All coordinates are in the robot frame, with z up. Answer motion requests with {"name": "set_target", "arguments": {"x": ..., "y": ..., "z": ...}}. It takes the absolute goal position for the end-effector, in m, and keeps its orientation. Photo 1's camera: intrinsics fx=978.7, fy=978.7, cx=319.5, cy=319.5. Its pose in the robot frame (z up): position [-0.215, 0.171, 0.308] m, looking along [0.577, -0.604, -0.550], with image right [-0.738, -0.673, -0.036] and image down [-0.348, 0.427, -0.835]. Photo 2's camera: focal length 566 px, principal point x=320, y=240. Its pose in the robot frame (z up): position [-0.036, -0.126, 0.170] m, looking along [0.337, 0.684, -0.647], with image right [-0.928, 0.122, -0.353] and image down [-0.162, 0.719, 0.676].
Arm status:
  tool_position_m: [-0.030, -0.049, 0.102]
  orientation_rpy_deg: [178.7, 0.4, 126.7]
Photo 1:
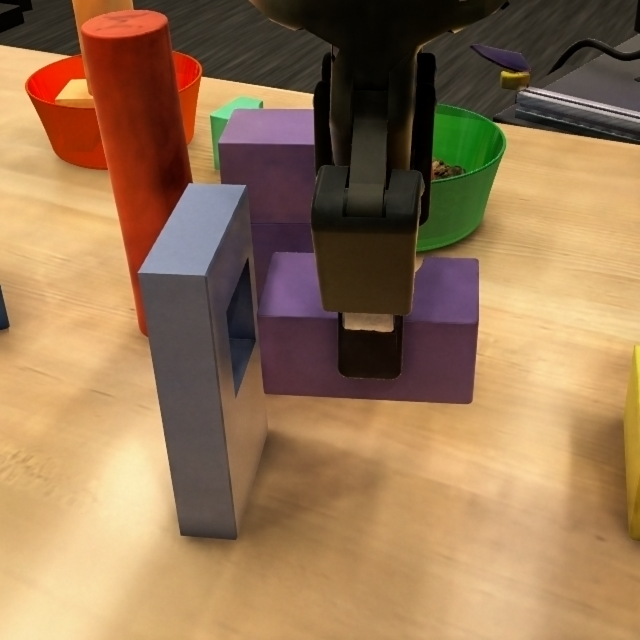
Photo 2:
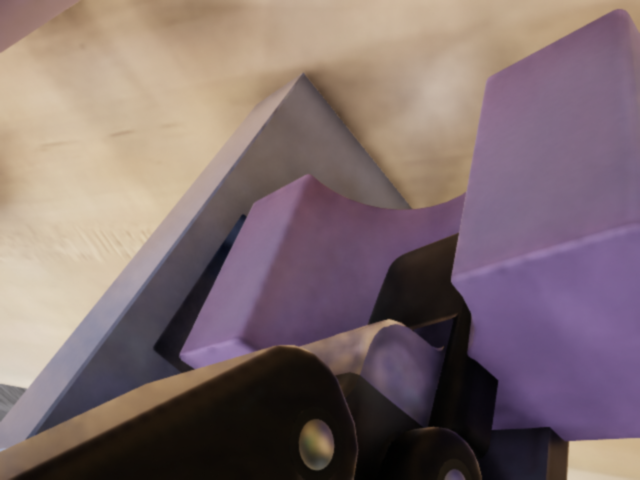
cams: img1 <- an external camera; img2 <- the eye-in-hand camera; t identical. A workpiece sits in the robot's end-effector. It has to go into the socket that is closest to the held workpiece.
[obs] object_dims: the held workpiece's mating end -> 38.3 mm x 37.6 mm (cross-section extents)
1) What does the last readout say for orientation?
[178.7, 0.4, 126.7]
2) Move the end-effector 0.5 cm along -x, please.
{"name": "set_target", "arguments": {"x": -0.035, "y": -0.049, "z": 0.102}}
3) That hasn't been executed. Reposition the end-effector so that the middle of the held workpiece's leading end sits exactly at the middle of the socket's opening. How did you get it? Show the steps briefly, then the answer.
Now at [-0.030, -0.049, 0.102]
Move by [0.007, 0.006, -0.002]
x: -0.030 + 0.007 = -0.023
y: -0.049 + 0.006 = -0.043
z: 0.102 - 0.002 = 0.100
So: {"name": "set_target", "arguments": {"x": -0.023, "y": -0.043, "z": 0.100}}
